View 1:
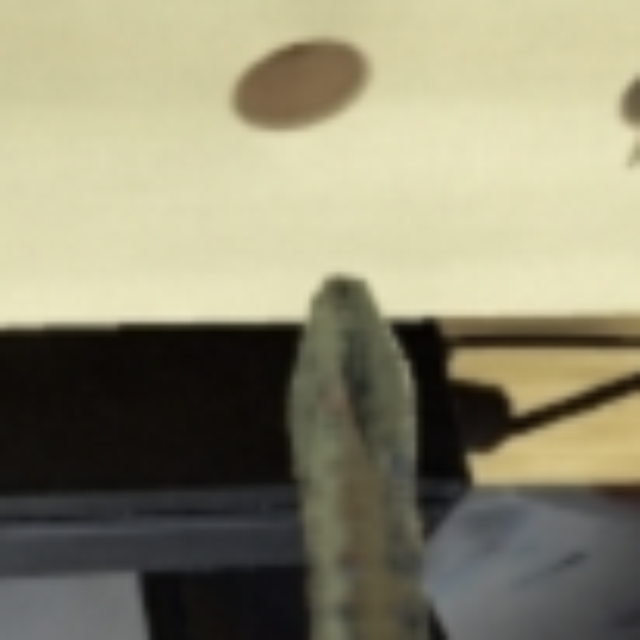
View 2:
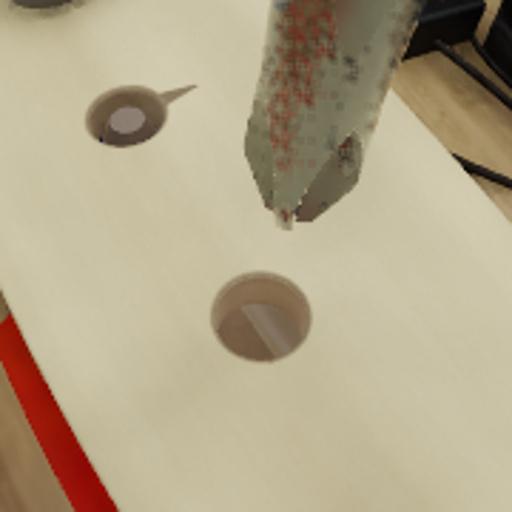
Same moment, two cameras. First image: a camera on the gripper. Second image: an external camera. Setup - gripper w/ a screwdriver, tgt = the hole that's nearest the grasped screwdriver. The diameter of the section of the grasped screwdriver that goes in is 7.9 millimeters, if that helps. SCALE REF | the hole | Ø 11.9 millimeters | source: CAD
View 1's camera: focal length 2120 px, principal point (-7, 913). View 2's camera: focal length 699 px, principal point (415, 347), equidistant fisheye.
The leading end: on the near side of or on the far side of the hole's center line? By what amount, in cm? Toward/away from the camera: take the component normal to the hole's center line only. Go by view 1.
0.37 cm to the far side
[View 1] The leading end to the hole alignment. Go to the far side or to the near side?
near side
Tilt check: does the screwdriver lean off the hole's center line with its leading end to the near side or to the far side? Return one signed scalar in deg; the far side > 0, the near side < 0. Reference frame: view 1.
8
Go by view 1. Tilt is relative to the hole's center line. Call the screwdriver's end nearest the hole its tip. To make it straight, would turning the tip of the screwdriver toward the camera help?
Yes
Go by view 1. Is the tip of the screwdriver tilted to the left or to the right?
The tip is tilted to the right.
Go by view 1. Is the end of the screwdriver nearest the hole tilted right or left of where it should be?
right
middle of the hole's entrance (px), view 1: (301, 87)
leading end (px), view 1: (340, 286)
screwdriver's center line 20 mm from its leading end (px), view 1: (356, 470)
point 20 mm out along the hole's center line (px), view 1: (340, 274)
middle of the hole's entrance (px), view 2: (261, 315)
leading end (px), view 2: (289, 211)
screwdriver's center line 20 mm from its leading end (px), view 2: (315, 109)
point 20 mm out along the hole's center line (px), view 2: (270, 229)
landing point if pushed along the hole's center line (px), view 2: (277, 294)
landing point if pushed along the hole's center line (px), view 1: (303, 110)
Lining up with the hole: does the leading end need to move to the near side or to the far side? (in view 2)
near side
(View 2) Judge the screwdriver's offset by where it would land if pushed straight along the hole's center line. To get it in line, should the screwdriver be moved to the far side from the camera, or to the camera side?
To the camera side, 3.2 mm.
